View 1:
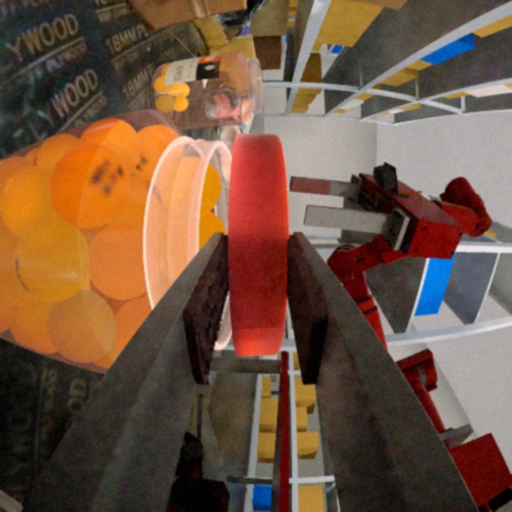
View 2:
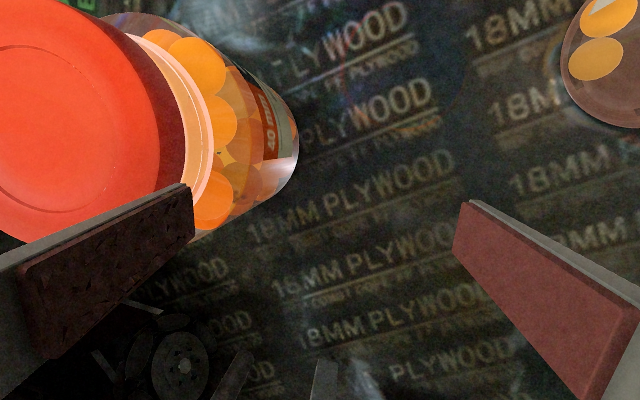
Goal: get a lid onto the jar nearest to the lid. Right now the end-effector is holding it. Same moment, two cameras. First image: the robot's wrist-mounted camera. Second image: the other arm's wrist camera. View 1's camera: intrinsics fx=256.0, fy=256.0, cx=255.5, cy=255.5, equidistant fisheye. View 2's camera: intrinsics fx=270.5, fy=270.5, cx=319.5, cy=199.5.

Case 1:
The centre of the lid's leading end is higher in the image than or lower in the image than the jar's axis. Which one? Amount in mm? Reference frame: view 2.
1.3 mm higher
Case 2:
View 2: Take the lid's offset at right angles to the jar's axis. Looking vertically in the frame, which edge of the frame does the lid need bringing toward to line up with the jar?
The bottom edge
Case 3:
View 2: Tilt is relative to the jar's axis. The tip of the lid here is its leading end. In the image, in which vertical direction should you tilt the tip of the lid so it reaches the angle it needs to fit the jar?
Down
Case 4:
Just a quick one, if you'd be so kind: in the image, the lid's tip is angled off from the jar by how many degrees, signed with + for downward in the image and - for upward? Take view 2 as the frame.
-2°
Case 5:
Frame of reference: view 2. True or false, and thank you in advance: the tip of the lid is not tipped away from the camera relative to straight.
False
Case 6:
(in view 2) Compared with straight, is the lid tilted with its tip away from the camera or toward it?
It's tilted with its tip away from the camera.
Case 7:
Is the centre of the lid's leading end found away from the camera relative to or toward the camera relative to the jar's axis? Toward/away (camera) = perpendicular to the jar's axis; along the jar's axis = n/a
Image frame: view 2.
Away
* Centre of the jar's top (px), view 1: [227, 245]
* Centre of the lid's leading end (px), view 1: [239, 244]
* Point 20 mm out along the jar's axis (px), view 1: [260, 245]
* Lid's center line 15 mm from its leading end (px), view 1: [265, 244]
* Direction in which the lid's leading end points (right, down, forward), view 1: [-1.00, 0.00, 0.00]
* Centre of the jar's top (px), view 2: [93, 138]
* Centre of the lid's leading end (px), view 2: [77, 135]
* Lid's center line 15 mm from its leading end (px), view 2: [50, 134]
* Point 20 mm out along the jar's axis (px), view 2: [57, 136]
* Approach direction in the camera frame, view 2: [0.13, -0.19, 0.97]
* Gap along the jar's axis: 7.7 mm
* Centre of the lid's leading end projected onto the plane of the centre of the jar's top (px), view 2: [90, 135]
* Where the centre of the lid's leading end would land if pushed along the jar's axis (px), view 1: [226, 244]
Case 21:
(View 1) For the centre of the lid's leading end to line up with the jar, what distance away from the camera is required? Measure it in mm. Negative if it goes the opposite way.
+2.3
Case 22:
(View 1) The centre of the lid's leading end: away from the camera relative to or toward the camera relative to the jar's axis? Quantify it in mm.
2.3 mm toward
